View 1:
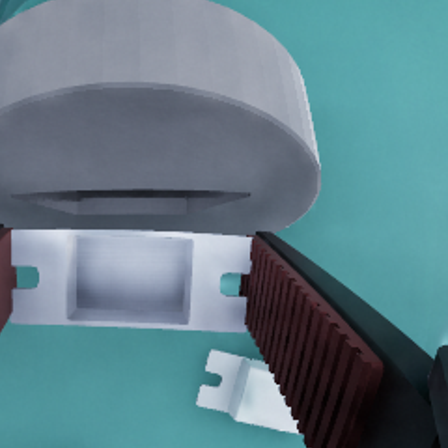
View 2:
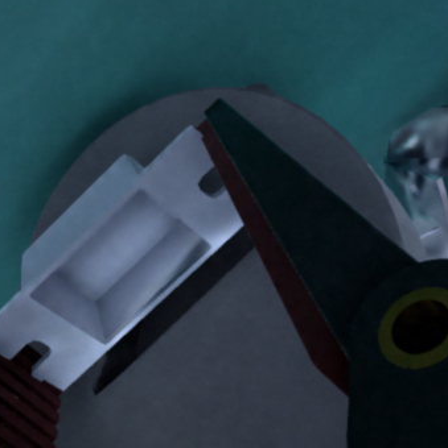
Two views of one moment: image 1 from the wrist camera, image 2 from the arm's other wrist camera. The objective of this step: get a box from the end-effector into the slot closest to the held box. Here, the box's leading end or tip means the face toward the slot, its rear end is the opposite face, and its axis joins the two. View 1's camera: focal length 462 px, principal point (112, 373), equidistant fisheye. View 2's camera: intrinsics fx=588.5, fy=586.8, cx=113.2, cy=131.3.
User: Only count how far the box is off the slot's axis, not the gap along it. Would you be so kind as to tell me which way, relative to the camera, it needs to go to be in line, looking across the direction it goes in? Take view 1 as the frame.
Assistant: Away from the camera
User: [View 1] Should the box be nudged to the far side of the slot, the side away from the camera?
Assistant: Yes
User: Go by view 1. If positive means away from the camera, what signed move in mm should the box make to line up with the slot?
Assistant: +2 mm
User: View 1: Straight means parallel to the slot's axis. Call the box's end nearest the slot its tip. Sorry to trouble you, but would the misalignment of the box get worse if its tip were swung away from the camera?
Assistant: No
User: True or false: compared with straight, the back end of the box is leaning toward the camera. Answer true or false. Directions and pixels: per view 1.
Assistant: false
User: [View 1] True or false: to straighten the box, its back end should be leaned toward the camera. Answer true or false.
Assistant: true
